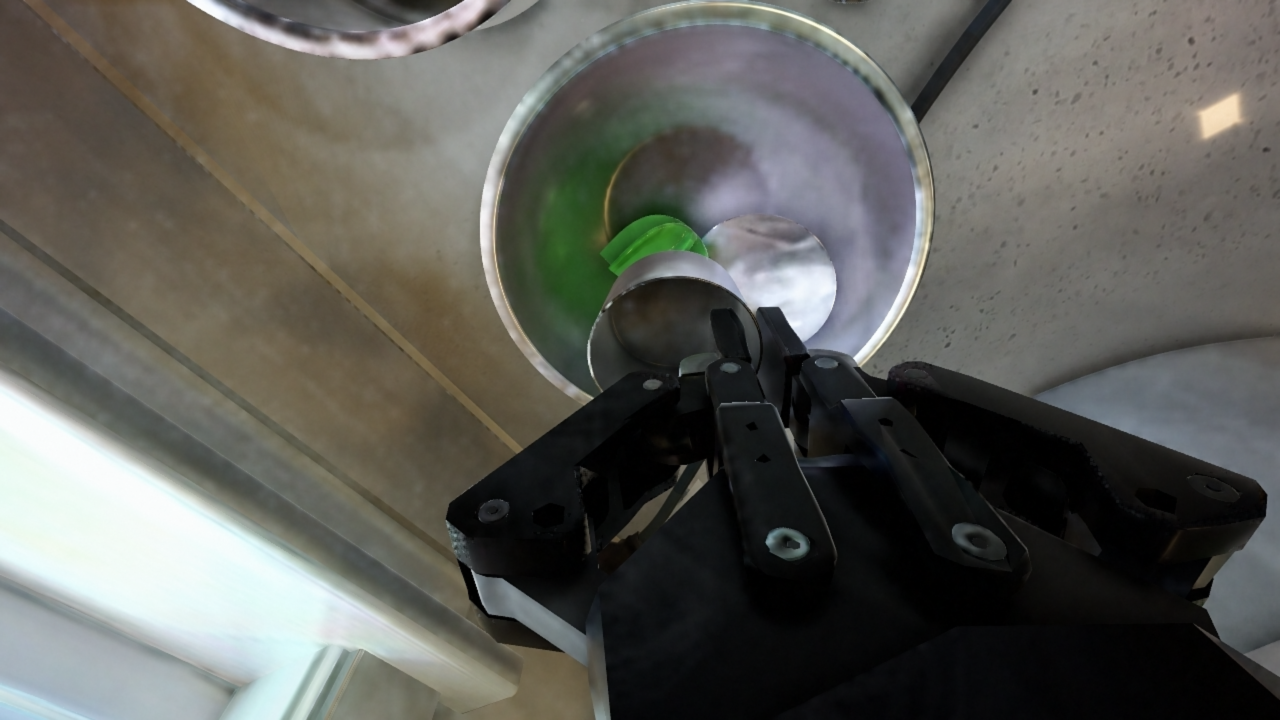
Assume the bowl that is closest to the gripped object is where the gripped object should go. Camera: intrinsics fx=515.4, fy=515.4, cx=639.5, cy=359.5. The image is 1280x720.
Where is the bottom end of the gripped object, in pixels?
x=673, y=312
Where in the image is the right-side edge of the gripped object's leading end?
x=740, y=301
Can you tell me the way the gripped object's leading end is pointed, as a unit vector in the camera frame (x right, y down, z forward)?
[0.01, -0.52, 0.85]
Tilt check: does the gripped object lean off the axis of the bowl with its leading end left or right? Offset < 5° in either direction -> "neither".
neither
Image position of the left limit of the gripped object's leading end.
x=608, y=322
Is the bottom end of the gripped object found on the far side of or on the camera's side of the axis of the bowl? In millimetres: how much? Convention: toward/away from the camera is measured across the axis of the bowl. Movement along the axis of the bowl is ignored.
camera's side, 8.4 mm
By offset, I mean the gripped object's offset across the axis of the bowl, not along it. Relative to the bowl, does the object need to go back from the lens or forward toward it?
Back from the lens, 8.4 mm.
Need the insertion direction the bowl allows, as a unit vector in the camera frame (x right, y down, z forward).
[0.02, -0.54, 0.84]
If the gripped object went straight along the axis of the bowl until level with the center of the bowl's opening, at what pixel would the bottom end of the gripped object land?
x=669, y=254
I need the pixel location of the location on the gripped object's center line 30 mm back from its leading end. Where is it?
x=677, y=356
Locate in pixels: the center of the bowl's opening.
x=703, y=266
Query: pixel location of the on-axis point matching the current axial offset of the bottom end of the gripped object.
x=715, y=327
